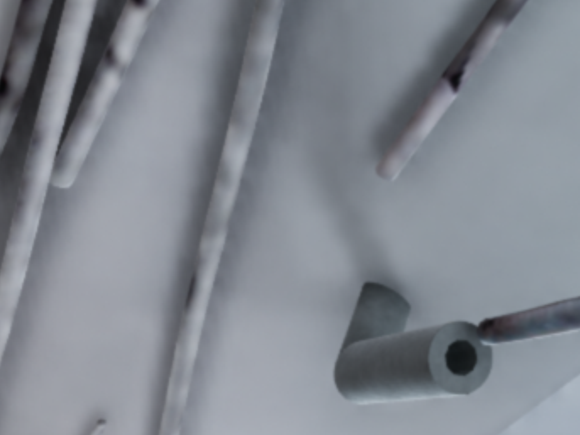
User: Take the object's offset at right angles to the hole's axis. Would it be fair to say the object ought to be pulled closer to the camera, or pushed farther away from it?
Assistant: pulled

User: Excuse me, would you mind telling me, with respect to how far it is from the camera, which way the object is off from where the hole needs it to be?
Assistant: Too far from the camera

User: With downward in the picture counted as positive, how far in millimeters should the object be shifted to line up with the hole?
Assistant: +3.7 mm
